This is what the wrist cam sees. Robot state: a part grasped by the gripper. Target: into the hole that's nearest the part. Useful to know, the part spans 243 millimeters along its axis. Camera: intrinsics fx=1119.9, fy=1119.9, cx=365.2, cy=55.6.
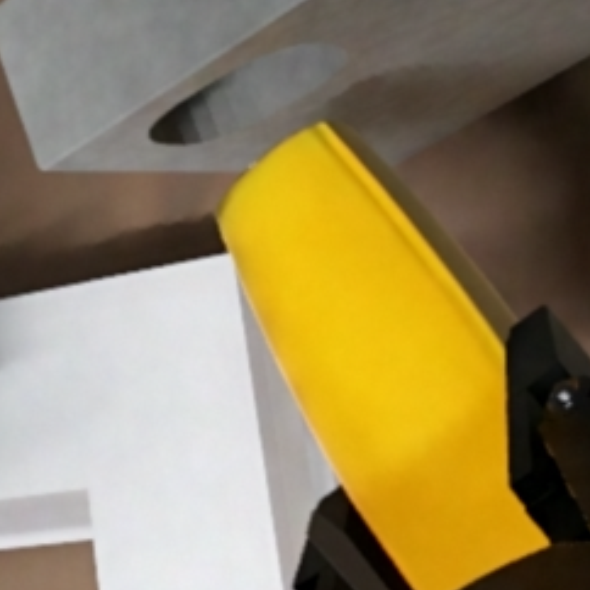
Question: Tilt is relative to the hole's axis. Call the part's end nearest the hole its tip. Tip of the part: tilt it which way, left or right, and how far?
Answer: 9° to the right

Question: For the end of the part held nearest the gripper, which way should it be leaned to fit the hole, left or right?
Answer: left

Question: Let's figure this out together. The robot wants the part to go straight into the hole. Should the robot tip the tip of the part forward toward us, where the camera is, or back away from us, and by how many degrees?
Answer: Forward toward us, 9 degrees.

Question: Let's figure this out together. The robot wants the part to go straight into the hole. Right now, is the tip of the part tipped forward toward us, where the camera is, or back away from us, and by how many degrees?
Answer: Back away from us, 9 degrees.

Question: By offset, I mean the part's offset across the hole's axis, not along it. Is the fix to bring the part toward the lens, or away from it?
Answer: Toward the lens, 5 mm.
